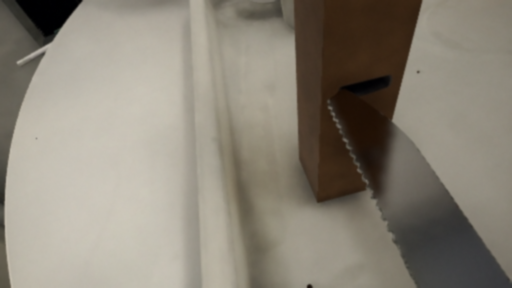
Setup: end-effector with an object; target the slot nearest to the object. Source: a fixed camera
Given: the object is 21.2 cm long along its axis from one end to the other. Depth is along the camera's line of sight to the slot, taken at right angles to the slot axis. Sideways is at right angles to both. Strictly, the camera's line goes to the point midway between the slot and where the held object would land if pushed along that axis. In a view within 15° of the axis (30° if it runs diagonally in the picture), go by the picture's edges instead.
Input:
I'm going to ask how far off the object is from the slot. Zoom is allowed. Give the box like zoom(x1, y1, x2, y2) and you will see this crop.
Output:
zoom(260, 10, 440, 190)
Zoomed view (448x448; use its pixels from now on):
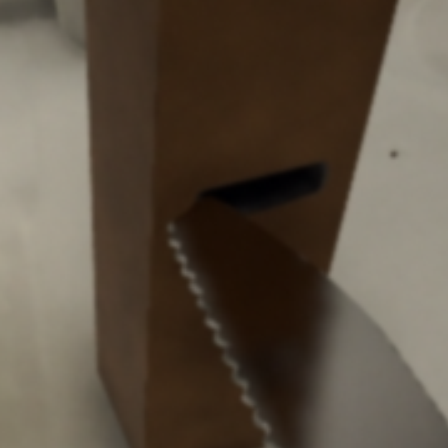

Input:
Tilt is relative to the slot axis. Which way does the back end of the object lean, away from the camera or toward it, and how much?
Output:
Toward the camera, 3.1 degrees.

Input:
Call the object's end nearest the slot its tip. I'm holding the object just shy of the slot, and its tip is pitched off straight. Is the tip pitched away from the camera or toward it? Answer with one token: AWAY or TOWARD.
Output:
AWAY

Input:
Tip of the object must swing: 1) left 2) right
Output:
1

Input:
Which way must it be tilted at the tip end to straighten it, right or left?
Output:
left

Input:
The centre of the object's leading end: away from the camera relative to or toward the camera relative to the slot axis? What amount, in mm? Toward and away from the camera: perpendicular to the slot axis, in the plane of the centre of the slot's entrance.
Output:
Toward, 9.8 mm

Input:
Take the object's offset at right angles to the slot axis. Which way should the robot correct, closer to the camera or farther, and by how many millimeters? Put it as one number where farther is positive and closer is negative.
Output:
+9.8 mm

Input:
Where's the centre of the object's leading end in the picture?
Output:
(202, 201)

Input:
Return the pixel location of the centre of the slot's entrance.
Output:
(261, 194)

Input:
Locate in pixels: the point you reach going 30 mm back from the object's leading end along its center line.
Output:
(300, 372)

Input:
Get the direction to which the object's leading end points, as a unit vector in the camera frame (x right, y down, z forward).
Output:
[-0.17, -0.70, 0.69]

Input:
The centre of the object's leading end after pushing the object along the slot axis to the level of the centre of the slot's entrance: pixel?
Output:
(189, 181)

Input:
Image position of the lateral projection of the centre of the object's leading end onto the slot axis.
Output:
(275, 213)
